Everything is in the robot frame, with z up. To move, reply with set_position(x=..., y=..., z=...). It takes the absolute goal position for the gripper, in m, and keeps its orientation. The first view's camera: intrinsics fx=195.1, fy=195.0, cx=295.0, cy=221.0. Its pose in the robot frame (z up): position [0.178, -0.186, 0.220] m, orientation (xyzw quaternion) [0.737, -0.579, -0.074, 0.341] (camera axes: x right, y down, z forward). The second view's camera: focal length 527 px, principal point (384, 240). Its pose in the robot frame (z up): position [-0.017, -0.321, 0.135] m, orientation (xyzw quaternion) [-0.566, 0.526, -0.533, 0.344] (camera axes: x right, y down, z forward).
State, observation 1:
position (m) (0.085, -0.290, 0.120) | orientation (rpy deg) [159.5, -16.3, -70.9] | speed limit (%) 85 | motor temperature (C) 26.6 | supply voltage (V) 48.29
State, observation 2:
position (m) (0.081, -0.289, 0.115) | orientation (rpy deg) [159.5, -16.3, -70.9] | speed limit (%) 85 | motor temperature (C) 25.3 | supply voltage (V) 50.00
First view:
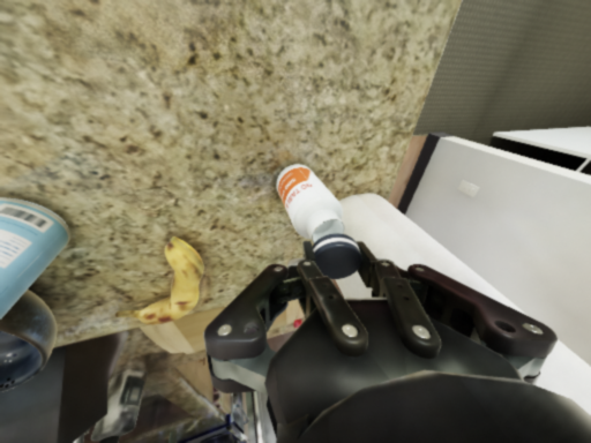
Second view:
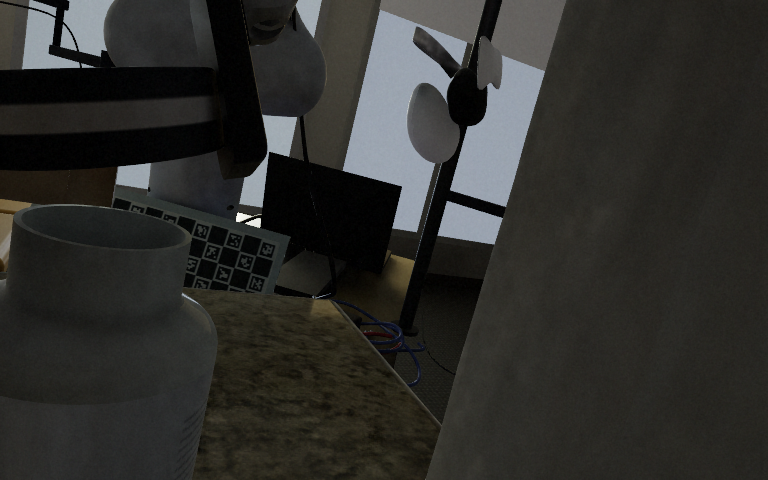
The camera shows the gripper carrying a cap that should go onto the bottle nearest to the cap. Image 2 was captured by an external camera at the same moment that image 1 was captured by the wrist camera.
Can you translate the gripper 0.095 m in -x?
set_position(x=-0.014, y=-0.289, z=0.115)
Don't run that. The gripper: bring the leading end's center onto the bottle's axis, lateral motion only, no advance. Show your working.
Now at (0.081, -0.289, 0.115)
Move by (0.006, 0.001, 0.000)
x: 0.081 + 0.006 = 0.087
y: -0.289 + 0.001 = -0.288
z: 0.115 + 0.000 = 0.115
Answer: set_position(x=0.087, y=-0.288, z=0.115)
